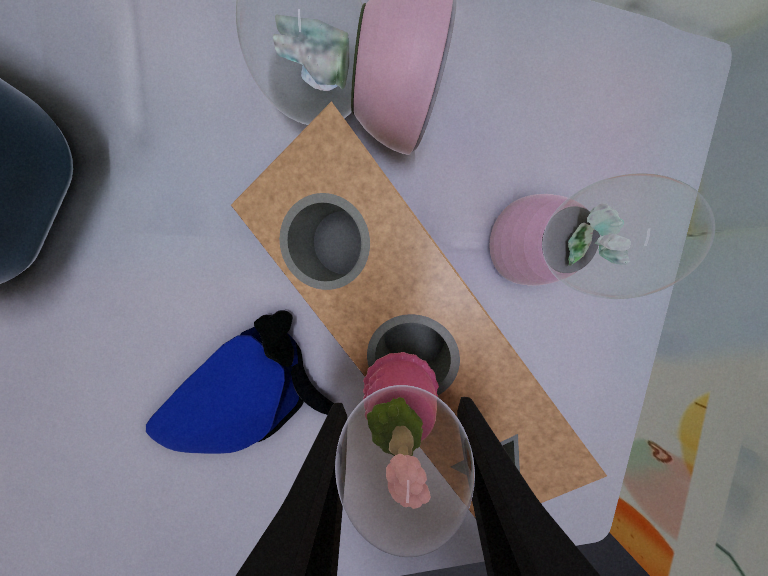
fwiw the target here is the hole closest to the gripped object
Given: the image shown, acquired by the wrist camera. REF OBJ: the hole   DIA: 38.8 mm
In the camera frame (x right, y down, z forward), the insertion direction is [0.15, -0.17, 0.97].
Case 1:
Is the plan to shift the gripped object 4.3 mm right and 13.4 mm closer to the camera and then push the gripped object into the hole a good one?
No. Swing the gripped object's tail end 6° left, pivoting on its leading end. Then make that move, and guide it straight in.
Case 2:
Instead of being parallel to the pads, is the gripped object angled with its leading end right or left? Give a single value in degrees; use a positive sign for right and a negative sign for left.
+1
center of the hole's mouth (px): [412, 358]
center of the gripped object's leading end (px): [400, 385]
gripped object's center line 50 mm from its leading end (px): [404, 476]
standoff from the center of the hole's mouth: 4.1 mm
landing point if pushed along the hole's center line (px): [401, 380]
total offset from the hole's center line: 14.1 mm
